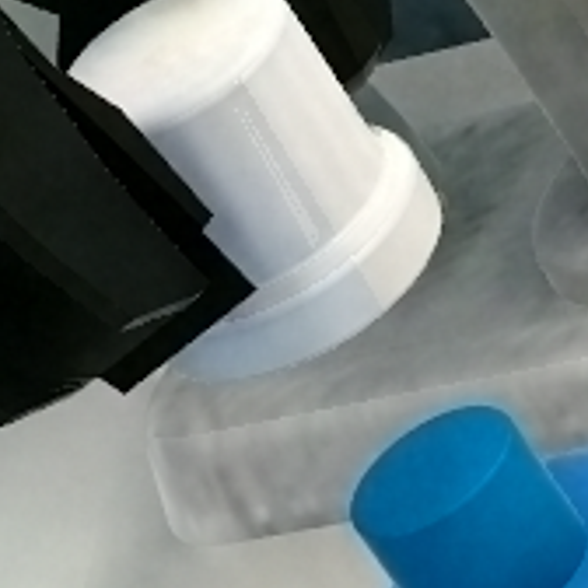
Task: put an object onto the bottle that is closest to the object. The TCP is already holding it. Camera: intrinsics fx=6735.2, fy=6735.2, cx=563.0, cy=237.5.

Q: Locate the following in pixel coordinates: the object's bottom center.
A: [300, 279]
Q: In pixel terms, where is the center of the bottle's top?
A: [429, 468]
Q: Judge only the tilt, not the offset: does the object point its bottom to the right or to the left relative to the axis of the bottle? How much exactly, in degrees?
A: 4 deg left
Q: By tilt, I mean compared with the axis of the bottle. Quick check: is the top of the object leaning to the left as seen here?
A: No.
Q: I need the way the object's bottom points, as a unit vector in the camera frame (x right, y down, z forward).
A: [0.43, 0.76, 0.49]
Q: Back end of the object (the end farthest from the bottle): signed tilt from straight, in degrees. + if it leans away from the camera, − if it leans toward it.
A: -3°
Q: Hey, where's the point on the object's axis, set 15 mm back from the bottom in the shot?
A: [214, 135]
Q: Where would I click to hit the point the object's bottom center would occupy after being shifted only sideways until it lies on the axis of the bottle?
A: [299, 284]
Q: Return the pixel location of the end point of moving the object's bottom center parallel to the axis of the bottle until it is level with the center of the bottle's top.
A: [430, 463]
